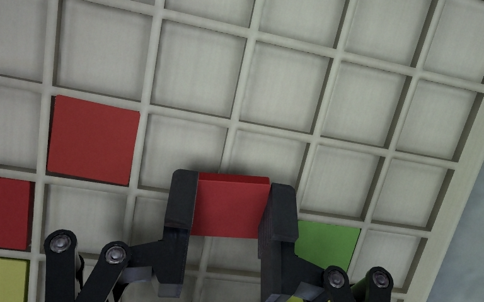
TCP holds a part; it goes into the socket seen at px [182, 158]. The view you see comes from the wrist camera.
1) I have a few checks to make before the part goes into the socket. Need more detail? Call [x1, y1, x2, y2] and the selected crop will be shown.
[80, 12, 370, 302]
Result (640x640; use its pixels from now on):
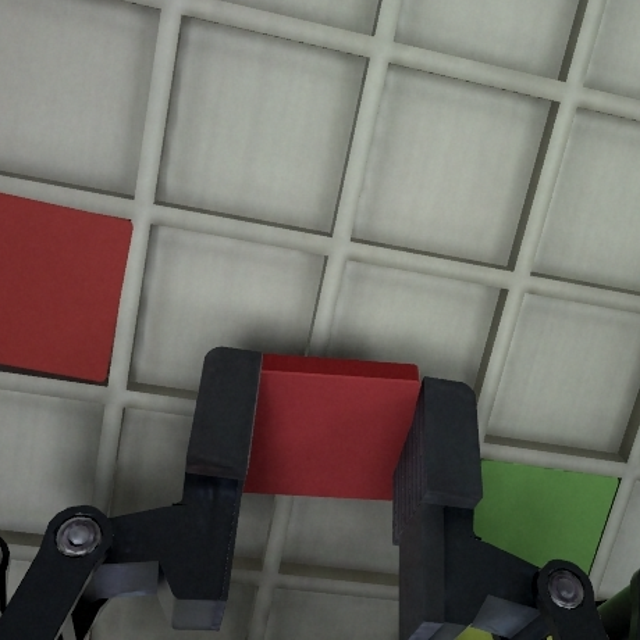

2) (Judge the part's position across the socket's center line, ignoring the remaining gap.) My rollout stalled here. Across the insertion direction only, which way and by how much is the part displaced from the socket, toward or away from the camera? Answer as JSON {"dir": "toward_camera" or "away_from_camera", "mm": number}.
{"dir": "away_from_camera", "mm": 15}

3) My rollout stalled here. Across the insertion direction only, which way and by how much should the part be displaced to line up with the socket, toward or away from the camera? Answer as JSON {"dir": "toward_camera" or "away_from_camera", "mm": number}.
{"dir": "toward_camera", "mm": 15}

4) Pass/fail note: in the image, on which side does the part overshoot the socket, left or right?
Right

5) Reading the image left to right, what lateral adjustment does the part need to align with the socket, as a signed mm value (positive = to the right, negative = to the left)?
-13 mm

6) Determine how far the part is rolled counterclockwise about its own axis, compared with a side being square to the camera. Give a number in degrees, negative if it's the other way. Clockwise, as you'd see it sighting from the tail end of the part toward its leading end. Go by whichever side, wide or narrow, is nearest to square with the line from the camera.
-4

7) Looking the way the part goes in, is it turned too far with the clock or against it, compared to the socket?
Against it

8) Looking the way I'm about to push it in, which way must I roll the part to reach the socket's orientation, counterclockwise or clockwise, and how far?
Clockwise, 7°.

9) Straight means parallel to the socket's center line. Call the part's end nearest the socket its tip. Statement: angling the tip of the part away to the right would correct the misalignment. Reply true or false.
false

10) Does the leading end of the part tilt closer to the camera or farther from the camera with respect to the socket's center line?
Closer

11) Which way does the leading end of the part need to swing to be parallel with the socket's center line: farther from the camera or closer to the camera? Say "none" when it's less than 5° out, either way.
Farther

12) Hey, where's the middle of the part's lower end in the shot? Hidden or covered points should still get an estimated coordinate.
(322, 422)

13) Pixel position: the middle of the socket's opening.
(226, 323)

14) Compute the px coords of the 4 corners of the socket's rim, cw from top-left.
(149, 222), (329, 255), (295, 415), (125, 390)

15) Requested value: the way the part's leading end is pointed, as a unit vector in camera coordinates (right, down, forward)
[-0.03, -0.60, 0.80]

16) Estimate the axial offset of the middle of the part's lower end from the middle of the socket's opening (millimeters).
7

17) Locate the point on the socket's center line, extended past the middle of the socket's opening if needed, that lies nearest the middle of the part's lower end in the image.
(224, 338)

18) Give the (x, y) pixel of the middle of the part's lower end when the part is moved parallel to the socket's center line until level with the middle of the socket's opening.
(318, 403)
